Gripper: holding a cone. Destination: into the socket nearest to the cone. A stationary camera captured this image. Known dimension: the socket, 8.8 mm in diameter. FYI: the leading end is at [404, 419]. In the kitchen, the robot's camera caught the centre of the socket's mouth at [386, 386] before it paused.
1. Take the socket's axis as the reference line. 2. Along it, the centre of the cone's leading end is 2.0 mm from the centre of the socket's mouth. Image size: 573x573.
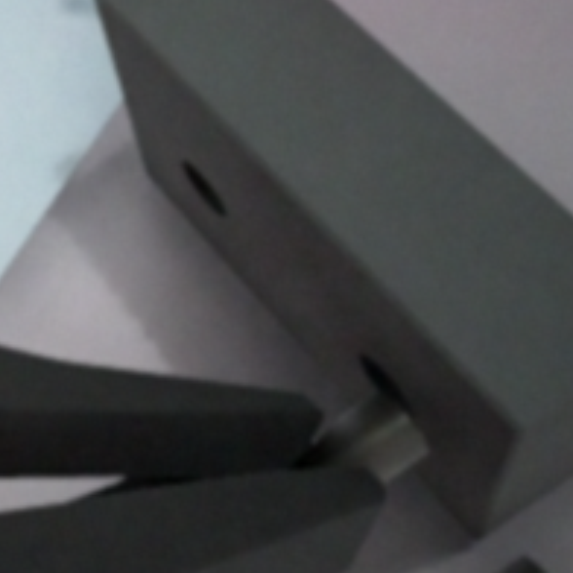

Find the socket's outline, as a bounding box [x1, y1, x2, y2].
[359, 354, 413, 418]

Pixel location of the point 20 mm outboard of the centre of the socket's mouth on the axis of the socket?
[237, 490]

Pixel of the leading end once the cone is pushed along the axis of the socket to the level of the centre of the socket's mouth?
[420, 408]

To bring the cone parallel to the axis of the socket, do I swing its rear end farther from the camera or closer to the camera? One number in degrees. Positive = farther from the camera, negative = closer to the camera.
-3

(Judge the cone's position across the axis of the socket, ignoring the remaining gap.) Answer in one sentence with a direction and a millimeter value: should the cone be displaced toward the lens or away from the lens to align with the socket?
It should be displaced 6 mm away from the lens.

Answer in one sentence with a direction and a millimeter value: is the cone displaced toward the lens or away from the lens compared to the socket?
It is displaced 6 mm toward the lens.
